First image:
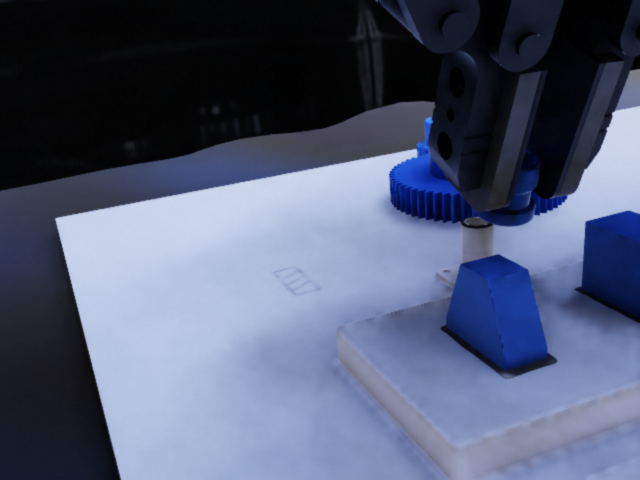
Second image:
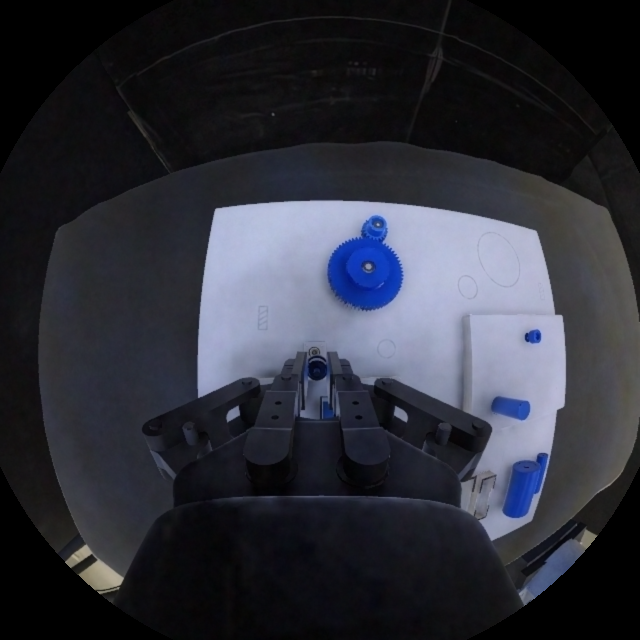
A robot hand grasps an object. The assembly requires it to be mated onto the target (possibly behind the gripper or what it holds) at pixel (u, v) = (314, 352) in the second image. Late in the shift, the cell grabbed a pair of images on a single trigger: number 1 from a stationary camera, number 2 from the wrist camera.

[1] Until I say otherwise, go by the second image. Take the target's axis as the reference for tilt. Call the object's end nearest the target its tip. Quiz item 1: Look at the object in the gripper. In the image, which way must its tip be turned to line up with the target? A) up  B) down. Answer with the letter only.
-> B

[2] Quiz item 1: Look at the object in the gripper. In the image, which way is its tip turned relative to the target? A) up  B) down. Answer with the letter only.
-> A

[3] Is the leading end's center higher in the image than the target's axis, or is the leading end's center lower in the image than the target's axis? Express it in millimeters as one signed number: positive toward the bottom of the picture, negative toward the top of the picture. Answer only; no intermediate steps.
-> 8.5

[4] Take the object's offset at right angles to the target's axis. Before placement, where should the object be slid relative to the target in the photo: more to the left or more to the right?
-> It should be slid more to the left.

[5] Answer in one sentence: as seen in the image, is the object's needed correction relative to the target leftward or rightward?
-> Its needed correction is leftward.

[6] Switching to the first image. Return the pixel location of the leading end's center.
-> (503, 212)

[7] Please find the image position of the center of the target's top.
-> (477, 221)

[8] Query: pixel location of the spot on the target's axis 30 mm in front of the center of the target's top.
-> (475, 106)

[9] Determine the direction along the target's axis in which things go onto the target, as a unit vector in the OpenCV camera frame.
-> [0.09, 0.93, 0.34]

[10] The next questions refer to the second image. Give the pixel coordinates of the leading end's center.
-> (317, 364)

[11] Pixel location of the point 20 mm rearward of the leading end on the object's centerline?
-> (316, 372)

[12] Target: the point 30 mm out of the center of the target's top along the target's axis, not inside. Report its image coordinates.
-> (312, 351)

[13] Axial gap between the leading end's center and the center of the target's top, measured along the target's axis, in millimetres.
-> 4.1 mm

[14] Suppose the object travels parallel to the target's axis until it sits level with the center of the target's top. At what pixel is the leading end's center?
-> (317, 364)

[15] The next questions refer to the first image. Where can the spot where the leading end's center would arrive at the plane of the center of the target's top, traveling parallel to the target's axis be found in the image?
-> (503, 228)
